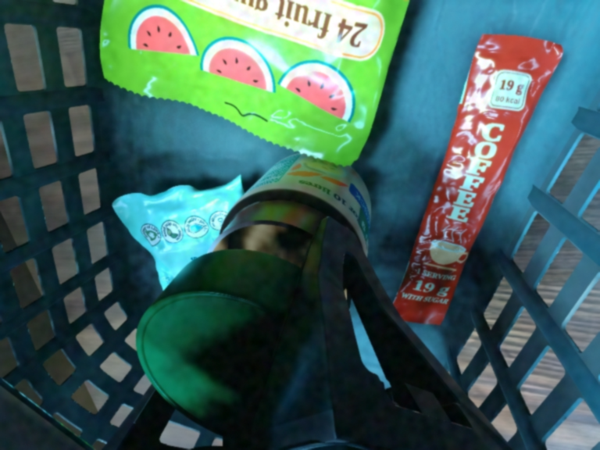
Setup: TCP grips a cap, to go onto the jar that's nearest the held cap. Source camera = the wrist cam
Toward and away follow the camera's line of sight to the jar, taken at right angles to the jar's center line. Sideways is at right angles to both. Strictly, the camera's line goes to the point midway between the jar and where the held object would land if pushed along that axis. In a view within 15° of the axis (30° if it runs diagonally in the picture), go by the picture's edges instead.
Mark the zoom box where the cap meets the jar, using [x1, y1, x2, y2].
[120, 130, 390, 400]
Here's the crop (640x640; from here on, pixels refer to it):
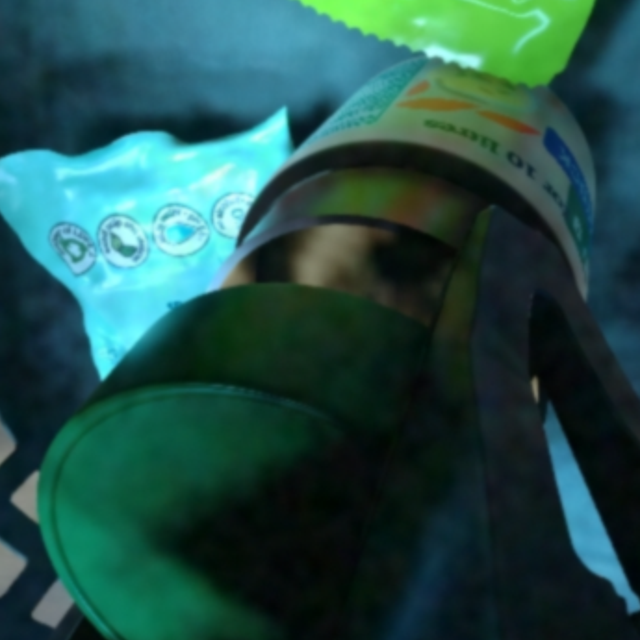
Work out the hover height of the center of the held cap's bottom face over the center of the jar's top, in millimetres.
17.5 mm
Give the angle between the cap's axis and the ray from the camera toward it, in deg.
49 degrees
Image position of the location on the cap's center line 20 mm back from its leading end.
[271, 588]
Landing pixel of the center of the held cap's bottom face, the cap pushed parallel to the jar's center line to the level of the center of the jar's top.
[359, 401]
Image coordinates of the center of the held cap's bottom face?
[324, 475]
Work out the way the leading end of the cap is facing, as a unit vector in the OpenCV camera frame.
[0.24, -0.46, 0.86]
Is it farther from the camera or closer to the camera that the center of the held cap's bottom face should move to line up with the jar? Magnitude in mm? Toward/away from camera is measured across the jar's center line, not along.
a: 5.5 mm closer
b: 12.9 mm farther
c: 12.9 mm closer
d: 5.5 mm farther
a
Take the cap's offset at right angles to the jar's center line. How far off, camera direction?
5.5 mm too far from the camera.
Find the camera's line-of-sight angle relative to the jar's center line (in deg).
41 degrees
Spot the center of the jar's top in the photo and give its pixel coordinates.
[366, 376]
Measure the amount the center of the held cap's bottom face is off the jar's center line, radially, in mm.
5.6 mm
